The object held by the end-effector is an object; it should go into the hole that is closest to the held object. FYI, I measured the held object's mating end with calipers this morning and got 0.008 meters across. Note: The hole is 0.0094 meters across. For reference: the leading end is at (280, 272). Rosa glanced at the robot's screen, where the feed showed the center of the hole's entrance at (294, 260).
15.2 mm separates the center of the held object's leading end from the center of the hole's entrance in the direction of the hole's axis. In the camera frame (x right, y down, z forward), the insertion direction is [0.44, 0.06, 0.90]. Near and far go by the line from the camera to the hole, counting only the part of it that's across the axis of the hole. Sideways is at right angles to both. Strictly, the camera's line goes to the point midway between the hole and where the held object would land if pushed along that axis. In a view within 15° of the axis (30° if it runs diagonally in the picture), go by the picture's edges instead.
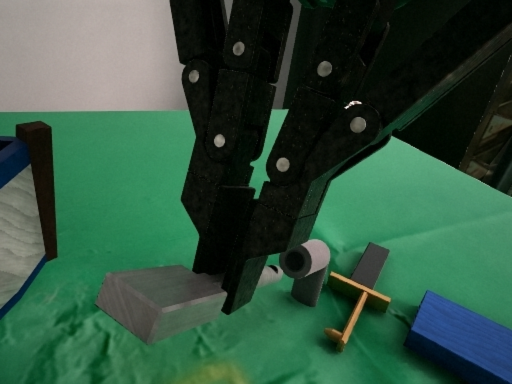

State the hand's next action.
Tilt the object's rear end 3° down in the image and 2° away from the camera, pivoting on its leading end. Shift the object 2.8 mm up in the image and 3.0 mm toward the camera. Then slide it straight in.
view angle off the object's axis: 21°
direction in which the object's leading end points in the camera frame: [0.42, 0.11, 0.90]
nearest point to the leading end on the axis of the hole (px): (283, 264)
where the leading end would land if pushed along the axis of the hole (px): (291, 268)
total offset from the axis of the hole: 4.1 mm
